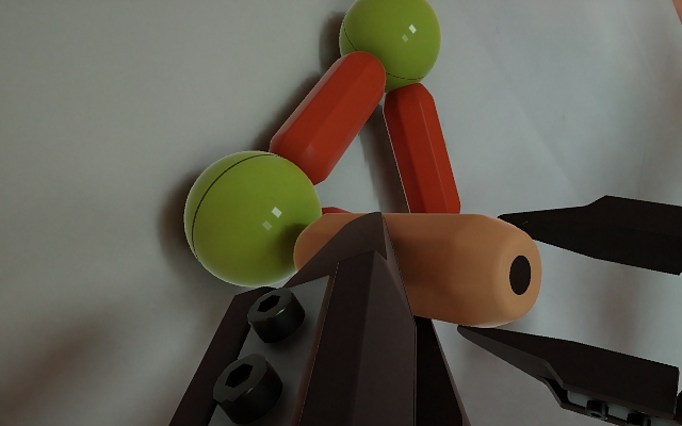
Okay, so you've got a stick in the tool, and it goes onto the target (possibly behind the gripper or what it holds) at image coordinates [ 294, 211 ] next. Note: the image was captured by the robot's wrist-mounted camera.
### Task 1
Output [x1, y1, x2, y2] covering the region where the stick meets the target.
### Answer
[170, 0, 580, 410]
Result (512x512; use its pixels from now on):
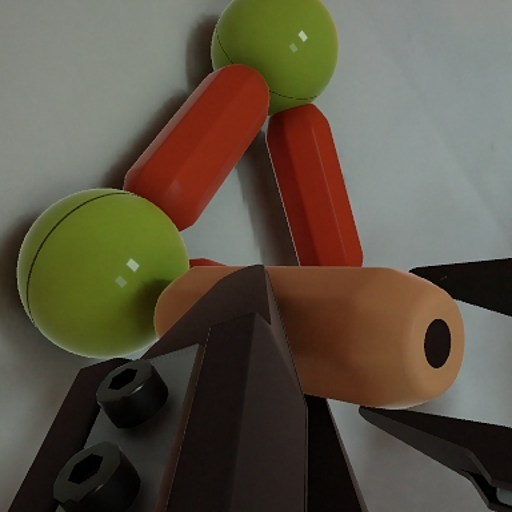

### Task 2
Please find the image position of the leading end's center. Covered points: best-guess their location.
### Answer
(181,316)

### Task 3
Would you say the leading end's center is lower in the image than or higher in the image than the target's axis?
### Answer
lower

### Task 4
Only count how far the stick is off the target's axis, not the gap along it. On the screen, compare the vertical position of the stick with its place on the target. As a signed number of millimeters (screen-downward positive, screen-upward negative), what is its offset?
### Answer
+10.2 mm

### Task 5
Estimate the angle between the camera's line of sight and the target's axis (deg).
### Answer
37

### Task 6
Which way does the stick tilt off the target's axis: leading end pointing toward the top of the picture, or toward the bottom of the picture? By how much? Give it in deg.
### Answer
6° up

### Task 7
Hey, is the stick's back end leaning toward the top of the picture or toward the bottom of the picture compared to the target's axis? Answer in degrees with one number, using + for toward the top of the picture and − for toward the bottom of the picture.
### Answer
-6

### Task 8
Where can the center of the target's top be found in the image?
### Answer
(155,263)

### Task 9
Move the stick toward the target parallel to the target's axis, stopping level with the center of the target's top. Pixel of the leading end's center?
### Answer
(168,317)

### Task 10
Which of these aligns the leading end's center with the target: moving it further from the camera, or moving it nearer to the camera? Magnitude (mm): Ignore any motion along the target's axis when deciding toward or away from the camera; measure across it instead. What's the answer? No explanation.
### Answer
1.3 mm nearer

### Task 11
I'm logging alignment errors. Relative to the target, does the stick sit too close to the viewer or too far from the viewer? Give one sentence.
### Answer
It sits too far from the viewer.

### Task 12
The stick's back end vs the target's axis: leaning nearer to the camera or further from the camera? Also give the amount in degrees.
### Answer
2° nearer

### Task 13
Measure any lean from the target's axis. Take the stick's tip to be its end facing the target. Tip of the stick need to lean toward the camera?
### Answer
Yes

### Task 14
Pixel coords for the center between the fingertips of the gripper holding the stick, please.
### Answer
(269,316)

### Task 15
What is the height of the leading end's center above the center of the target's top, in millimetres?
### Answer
4.0

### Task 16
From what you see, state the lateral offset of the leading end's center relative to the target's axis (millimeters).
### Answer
10.3
